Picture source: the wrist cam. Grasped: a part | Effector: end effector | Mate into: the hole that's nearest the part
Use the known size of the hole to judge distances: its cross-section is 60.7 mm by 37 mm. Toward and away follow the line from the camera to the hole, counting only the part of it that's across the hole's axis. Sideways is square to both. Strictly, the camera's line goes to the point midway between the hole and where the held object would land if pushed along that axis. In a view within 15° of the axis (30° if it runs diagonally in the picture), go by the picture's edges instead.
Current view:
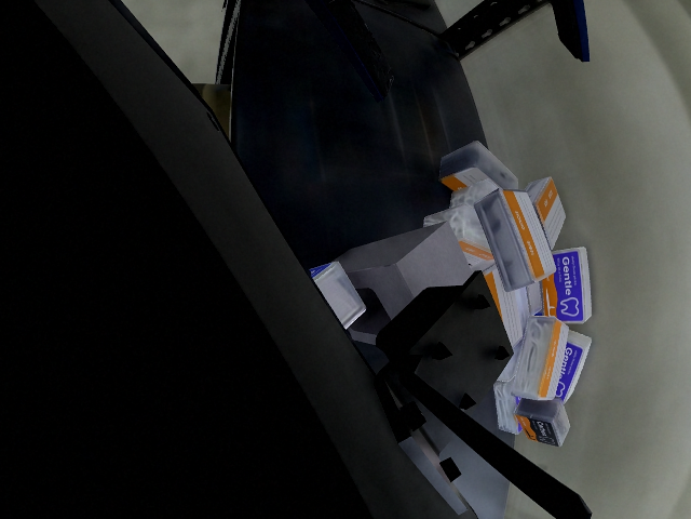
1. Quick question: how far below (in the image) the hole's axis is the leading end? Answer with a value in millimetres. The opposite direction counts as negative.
-24.7

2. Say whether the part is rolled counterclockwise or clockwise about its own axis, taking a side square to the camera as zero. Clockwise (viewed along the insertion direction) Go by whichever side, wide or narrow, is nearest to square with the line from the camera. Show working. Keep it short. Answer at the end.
Across its leading end, its midline runs from x=318, y=266 to x=344, y=307
Square to the camera, that would run from x=315, y=267 to x=347, y=306
So it's rolled about 14° clockwise
So: clockwise

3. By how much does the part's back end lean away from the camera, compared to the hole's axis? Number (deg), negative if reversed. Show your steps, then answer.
If it were straight, the part would be seen about 68° from end-on
It's seen about 63° from end-on
Its back end leans 68 - 63 = 5° towards the camera, so its leading end points away from the camera
So: -5

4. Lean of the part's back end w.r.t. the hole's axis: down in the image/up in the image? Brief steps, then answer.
Leading end at x=331, y=287
10 mm back along its center line: x=320, y=296
If it were straight, that would be at x=319, y=295
The difference has a component of 0.7 px down in the image
At about 1.57 px/mm, that's 0.7 / 1.57 = 0.4 mm
Its back end leans asin(0.4 / 10) = 2° that way, so its leading end points up in the image
So: down

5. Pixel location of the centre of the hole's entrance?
x=360, y=312

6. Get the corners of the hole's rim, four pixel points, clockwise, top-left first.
x=326, y=290, x=372, y=287, x=402, y=339, x=352, y=330

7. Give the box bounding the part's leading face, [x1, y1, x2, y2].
[301, 259, 368, 308]

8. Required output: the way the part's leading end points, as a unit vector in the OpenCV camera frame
[0.67, -0.51, 0.54]

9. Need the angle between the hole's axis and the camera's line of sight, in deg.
67

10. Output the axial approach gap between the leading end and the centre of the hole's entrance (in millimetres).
4.8

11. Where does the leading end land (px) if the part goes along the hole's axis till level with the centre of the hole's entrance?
x=336, y=283

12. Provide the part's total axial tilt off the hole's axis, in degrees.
6
